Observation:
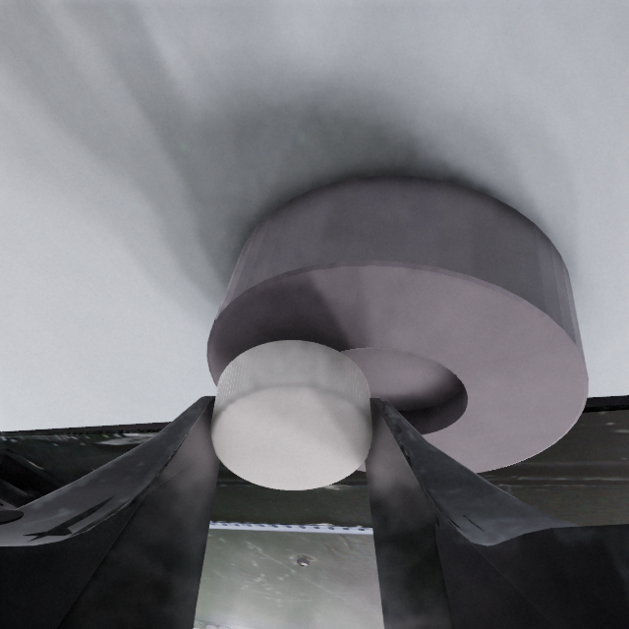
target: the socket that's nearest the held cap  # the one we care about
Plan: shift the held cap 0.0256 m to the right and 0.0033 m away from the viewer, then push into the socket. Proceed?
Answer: Not yet. Tilt the held cap's back end 9° to the left and 14° away from the viewer, pivoting on its leading end. Then make that move, and push it straight in.
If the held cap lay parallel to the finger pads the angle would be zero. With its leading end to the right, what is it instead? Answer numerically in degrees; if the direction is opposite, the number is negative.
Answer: 0
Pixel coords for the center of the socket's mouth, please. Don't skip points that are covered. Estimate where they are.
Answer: [384, 396]
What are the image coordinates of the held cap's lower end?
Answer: [293, 398]
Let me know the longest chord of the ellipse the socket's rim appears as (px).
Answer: 163 px
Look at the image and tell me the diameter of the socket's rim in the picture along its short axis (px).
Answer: 87 px
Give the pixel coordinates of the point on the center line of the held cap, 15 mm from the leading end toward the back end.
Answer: [291, 440]
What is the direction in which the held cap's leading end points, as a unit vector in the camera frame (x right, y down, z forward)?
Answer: [0.00, -0.60, 0.80]
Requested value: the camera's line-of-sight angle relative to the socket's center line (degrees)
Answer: 58°
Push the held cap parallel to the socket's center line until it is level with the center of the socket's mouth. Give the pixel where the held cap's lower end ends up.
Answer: [299, 374]
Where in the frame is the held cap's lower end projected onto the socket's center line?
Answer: [382, 420]
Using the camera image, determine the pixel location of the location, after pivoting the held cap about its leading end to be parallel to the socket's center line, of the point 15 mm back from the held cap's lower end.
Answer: [282, 446]
